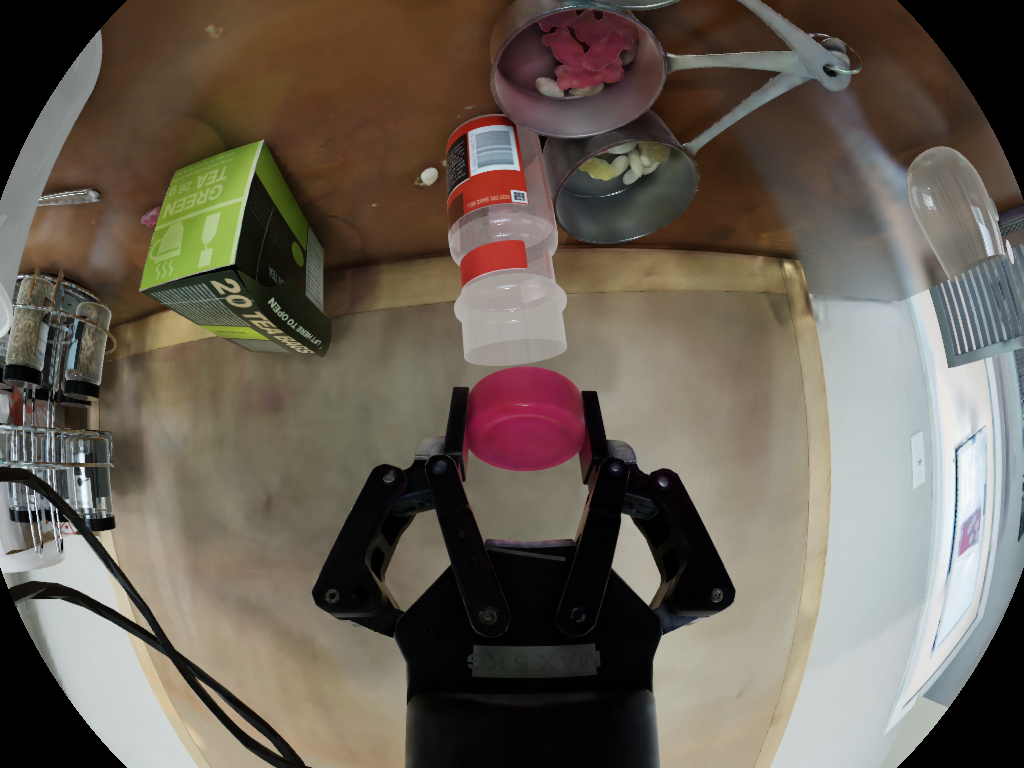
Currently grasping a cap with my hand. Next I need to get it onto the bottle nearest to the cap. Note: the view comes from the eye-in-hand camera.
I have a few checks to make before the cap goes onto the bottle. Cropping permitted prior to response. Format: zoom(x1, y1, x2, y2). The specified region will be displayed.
zoom(380, 200, 640, 460)
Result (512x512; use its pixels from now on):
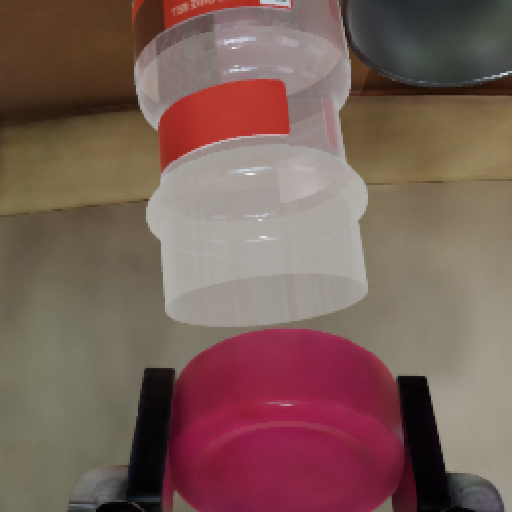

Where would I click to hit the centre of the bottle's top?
x=259, y=225

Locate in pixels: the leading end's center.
x=285, y=408

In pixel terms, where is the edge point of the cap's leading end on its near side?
x=283, y=326

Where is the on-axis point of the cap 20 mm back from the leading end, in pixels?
x=286, y=479

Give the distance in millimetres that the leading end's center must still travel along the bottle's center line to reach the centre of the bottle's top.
41.1 mm

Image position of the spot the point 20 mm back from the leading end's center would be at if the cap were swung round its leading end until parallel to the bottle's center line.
x=294, y=493

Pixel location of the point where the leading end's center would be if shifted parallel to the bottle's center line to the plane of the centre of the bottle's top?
x=267, y=240

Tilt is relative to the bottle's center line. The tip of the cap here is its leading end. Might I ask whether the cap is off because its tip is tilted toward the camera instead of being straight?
No

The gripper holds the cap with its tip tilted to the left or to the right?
The tip is tilted to the right.

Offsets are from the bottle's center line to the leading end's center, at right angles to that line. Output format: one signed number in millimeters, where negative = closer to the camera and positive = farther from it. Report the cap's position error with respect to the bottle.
11.0

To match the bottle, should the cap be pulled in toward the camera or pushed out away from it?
Pulled in
